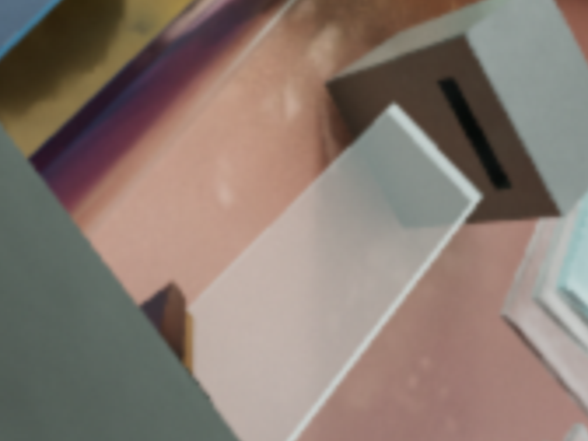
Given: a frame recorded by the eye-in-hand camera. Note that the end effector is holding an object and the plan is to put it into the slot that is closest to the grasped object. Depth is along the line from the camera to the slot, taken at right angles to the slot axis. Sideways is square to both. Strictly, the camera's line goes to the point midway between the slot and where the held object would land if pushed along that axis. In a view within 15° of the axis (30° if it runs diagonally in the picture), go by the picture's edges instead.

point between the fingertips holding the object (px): x=204, y=412
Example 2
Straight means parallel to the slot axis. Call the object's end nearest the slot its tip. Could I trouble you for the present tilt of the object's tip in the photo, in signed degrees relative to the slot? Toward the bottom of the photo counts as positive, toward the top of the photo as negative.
-6°
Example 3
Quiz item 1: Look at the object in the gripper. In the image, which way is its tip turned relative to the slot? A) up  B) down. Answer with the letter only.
A
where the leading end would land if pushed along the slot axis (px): x=466, y=124
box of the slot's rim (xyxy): [437, 76, 513, 190]
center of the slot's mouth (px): x=474, y=134
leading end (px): x=433, y=152
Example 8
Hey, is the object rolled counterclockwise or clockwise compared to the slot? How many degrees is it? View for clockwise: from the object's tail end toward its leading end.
counterclockwise, 16°
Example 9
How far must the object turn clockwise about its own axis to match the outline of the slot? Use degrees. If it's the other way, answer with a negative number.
16
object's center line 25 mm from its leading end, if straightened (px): x=354, y=221
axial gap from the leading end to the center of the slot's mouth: 11.9 mm
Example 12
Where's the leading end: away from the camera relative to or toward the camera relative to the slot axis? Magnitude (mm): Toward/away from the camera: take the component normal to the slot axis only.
away, 0.2 mm
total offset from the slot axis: 2.9 mm
